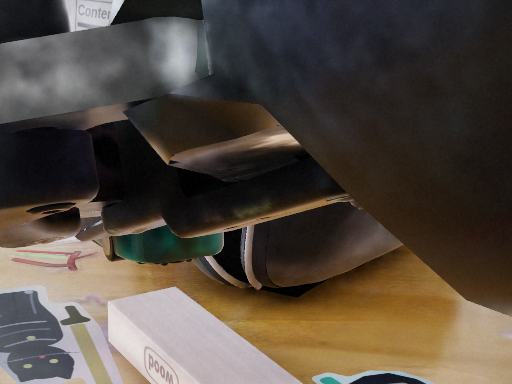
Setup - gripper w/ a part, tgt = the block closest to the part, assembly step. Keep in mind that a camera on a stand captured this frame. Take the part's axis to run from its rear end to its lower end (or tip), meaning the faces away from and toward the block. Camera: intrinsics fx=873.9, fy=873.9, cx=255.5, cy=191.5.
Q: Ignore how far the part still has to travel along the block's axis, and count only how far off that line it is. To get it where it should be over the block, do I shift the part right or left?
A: right
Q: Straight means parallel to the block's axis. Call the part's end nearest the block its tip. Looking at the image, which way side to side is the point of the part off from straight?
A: Right
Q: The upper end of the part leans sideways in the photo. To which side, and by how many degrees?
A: Left, 3.0°
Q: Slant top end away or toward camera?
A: toward
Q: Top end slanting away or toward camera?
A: away
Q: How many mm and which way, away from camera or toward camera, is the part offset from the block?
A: 11.6 mm toward the camera.
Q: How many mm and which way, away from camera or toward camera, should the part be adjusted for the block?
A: 11.6 mm away from the camera.
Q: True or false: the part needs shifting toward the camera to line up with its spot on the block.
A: False
